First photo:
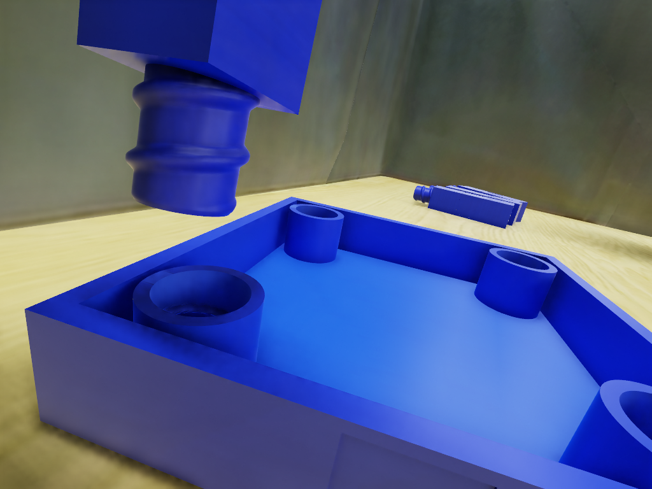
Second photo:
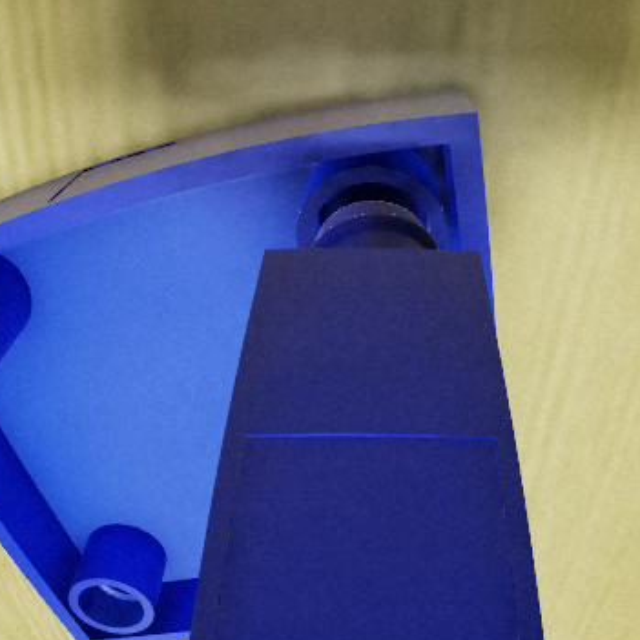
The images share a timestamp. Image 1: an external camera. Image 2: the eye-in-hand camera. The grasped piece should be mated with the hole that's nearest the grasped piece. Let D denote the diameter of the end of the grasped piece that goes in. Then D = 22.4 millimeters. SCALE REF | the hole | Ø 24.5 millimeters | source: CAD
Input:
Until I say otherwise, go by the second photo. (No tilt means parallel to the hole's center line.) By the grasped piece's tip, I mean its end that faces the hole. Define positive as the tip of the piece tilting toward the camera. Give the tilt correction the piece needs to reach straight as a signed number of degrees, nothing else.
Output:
-7.7

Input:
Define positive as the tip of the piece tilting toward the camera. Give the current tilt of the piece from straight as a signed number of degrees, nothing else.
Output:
7.7

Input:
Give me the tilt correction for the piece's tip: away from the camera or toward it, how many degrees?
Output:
Away from the camera, 7.7°

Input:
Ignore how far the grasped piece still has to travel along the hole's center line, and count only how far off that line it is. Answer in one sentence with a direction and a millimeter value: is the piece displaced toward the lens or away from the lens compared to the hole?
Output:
It is displaced 7.0 mm toward the lens.

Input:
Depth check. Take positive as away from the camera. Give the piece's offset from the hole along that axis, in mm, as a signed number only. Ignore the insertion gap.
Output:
-7.0

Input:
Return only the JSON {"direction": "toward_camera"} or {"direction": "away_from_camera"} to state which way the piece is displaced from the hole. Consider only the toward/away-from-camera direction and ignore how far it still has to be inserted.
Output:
{"direction": "toward_camera"}
